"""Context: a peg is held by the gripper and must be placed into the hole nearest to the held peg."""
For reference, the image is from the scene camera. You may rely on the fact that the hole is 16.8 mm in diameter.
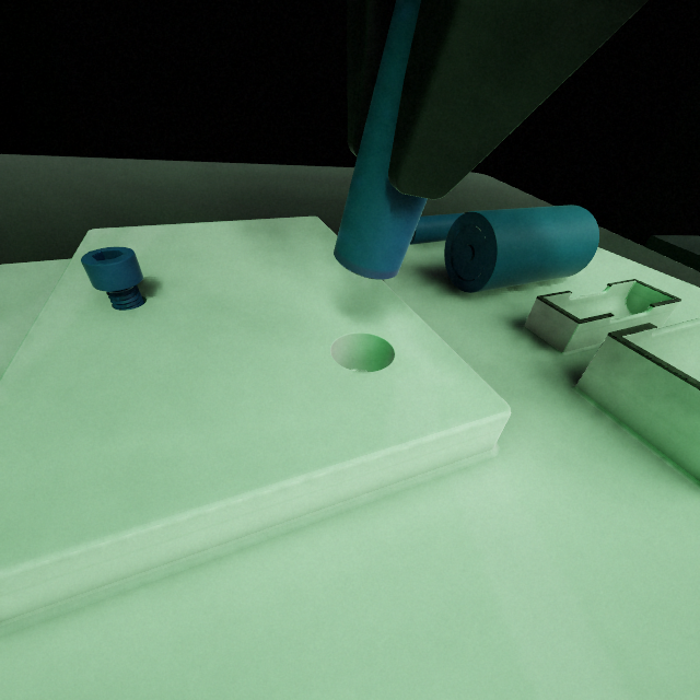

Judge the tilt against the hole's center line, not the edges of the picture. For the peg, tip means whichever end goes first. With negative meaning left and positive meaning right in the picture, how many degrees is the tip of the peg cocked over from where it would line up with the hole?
-12°
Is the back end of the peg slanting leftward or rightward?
It slants rightward.
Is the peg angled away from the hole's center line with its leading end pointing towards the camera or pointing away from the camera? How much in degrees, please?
2° away
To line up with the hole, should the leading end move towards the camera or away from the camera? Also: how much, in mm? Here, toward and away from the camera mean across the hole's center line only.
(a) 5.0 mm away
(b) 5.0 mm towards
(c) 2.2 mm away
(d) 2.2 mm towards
b
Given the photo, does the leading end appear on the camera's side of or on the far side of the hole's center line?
Far side
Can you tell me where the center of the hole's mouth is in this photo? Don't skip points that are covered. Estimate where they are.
[362, 350]
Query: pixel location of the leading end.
[365, 262]
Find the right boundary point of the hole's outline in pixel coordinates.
[394, 353]
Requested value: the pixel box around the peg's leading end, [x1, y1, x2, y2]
[333, 246, 397, 281]
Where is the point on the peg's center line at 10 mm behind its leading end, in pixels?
[379, 221]
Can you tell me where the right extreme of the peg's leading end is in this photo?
[398, 272]
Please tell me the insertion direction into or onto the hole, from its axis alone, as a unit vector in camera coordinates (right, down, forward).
[-0.05, 0.79, 0.61]
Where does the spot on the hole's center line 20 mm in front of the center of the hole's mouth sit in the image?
[369, 281]
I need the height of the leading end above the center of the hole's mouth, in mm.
22.4
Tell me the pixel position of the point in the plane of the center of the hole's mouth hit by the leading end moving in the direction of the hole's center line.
[359, 339]
